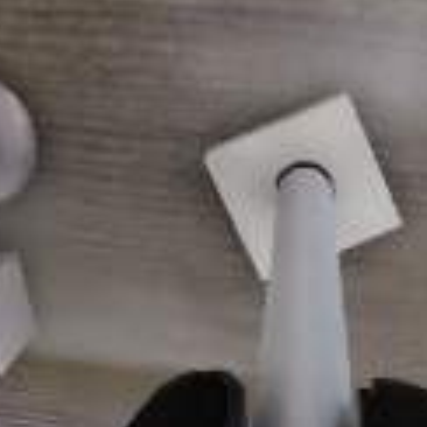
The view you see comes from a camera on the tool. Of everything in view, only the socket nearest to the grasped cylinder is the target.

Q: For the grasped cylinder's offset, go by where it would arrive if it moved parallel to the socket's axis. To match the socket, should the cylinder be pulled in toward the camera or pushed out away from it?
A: Pushed out

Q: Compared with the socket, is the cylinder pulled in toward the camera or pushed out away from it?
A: Pulled in

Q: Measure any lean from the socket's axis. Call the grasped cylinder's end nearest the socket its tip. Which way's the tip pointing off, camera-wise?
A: Toward the camera.

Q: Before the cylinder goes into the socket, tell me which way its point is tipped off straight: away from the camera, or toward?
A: Toward
